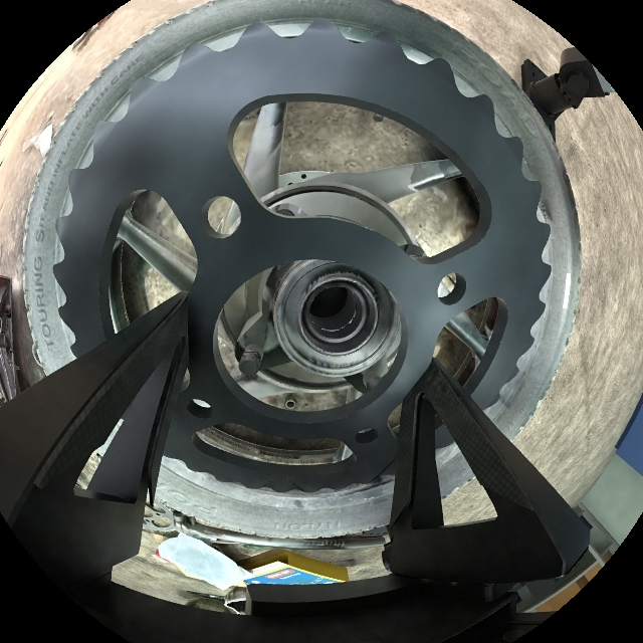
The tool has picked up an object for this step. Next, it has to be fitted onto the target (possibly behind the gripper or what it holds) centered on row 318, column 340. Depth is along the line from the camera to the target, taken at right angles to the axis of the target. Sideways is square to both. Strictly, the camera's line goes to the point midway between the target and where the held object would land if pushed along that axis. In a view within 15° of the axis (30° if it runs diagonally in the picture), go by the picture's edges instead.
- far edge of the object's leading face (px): (376, 473)
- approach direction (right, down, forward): [-0.10, -0.27, 0.96]

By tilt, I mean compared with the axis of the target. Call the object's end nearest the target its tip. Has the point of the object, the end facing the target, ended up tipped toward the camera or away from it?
Toward the camera

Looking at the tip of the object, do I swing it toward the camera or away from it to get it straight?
Away

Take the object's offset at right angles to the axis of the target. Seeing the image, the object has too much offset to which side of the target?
The left

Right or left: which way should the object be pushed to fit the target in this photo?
It should be pushed to the right.
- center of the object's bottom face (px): (311, 347)
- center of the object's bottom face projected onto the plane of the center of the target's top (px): (306, 324)

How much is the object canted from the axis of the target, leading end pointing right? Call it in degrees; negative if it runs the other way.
5
